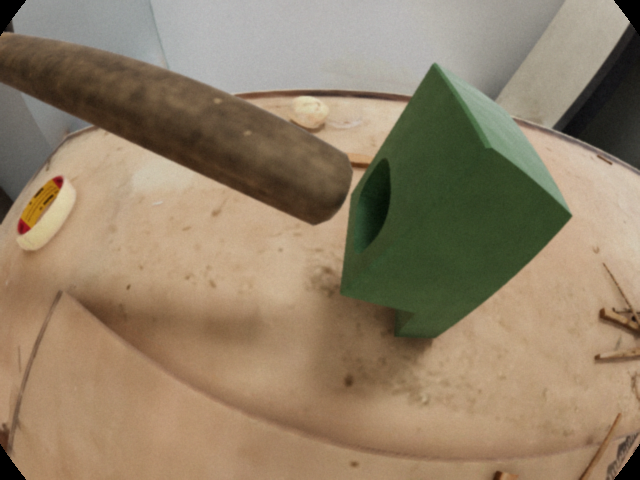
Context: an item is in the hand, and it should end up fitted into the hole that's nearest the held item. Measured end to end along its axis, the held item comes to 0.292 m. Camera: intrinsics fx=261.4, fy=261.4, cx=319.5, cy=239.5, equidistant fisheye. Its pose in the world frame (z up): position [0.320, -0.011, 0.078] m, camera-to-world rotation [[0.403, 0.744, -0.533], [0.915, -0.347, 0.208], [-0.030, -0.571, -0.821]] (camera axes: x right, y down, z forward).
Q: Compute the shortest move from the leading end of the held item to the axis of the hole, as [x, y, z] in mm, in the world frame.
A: [0.2, 0.0, 0.4]

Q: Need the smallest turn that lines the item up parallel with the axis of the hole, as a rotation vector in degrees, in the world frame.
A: [8, -4, 3]

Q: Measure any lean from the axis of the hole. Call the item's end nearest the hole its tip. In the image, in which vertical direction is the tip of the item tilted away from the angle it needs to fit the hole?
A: Down

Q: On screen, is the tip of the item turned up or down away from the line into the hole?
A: down

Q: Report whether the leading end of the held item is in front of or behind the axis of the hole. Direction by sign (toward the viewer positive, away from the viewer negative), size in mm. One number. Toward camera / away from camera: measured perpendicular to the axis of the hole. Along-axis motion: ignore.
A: 0

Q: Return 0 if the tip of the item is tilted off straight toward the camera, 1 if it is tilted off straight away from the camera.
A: 1
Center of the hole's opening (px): [370, 204]
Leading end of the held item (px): [339, 193]
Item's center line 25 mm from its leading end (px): [263, 154]
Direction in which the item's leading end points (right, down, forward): [0.87, 0.41, 0.27]
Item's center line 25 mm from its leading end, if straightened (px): [258, 166]
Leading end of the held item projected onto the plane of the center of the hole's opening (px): [370, 204]
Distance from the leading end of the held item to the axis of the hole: 0 mm
